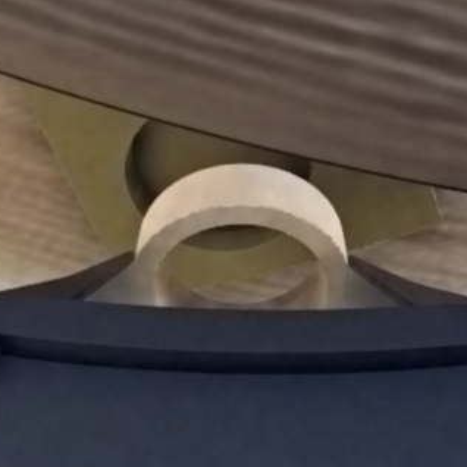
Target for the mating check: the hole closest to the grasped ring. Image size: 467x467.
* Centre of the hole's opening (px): (217,178)
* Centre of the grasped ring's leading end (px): (241,245)
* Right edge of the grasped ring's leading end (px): (341,253)
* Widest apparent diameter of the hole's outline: 187 px
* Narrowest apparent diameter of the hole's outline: 152 px
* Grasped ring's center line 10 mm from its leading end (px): (240,275)
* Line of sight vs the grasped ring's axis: 37°
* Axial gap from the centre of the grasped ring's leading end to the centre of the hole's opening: 35 mm
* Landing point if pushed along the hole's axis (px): (250,161)
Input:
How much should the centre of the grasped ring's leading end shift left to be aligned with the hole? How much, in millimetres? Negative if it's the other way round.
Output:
7
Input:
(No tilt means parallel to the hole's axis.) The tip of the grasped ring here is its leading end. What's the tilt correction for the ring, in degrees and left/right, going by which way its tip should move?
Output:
3° right
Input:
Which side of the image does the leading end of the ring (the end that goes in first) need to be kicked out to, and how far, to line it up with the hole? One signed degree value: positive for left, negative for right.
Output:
-3°
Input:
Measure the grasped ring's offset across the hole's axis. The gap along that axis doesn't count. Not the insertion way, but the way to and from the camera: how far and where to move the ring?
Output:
6 mm farther from the camera
